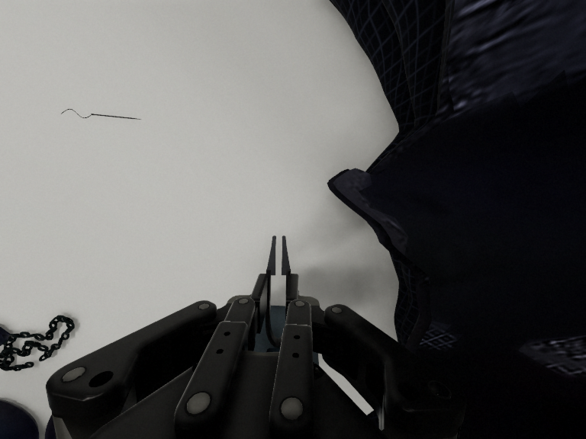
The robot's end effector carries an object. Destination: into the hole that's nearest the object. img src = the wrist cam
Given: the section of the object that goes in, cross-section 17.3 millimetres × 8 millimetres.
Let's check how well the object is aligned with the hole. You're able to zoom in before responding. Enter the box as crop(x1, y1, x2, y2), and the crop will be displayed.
crop(210, 240, 380, 410)
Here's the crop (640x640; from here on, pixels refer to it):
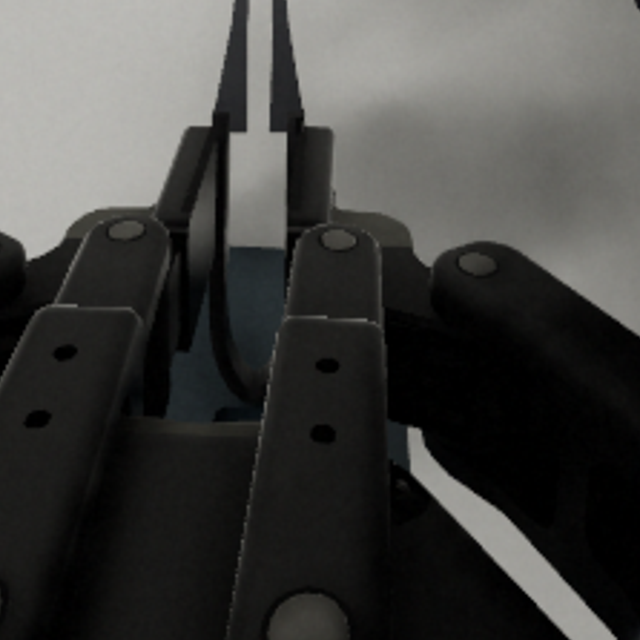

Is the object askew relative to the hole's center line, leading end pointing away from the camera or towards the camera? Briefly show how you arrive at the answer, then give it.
Leading end at [254, 393]
50 mm back along its center line: [258, 128]
If it were straight, that would be at [258, 155]
The difference has a component of 34.4 px away from the camera
At about 2.82 px/mm, that's 34.4 / 2.82 = 12.2 mm
Its tail end leans asin(12.2 / 50) = 14° that way, so its leading end points towards the camera
=> towards

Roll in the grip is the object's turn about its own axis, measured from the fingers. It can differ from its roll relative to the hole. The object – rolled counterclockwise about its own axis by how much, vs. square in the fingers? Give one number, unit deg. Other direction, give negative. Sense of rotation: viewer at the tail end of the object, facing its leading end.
1

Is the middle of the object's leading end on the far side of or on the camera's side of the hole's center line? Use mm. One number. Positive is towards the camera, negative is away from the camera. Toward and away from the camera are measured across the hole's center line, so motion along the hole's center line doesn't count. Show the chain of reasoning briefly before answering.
Leading end at [254, 393], hole at [271, 439]
Gap along the axis ≈ 2.6 mm
Pushed straight in, it lands at [254, 405]
Its miss has a component of 33.9 px away from the camera
Scale that way ≈ 4.5 px/mm
Offset = 33.9 / 4.5 = 7.5 mm
=> -7.5

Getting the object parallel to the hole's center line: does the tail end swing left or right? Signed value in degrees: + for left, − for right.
0

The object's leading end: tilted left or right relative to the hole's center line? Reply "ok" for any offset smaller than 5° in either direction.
ok
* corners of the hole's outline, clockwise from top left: [214, 405], [334, 413], [333, 475], [203, 467]
